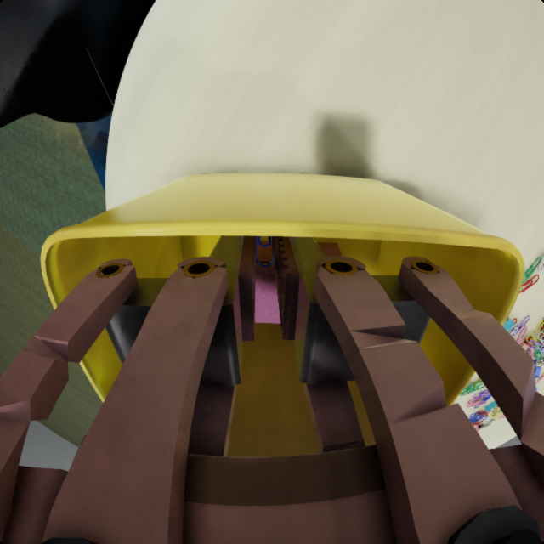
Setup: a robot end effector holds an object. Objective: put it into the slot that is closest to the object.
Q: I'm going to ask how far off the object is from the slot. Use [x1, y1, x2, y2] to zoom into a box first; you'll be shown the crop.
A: [200, 200, 300, 300]
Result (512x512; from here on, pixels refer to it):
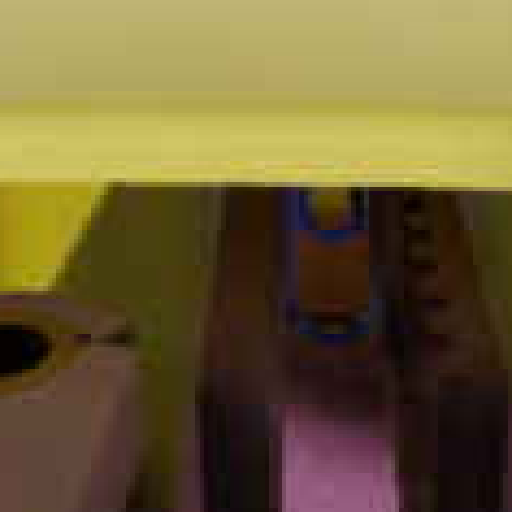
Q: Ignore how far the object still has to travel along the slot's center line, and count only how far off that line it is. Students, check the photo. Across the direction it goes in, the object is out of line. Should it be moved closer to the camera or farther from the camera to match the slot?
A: Farther
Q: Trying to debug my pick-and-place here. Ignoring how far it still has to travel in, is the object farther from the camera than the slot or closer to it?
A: Closer
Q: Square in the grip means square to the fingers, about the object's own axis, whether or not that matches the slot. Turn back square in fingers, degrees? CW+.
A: -21.5°
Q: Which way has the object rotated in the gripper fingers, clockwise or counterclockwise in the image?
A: Clockwise
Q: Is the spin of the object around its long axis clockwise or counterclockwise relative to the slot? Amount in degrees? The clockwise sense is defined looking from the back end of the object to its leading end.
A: clockwise, 15.7°
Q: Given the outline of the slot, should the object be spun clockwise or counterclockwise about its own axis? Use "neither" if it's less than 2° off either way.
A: counterclockwise
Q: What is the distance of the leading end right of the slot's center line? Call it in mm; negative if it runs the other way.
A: -0.4
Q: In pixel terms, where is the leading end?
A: [330, 343]
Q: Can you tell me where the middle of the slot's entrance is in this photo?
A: [334, 319]
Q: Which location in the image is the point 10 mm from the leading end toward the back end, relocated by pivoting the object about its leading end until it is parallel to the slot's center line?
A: [329, 237]
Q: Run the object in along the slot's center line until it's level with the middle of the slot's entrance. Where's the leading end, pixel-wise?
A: [330, 356]
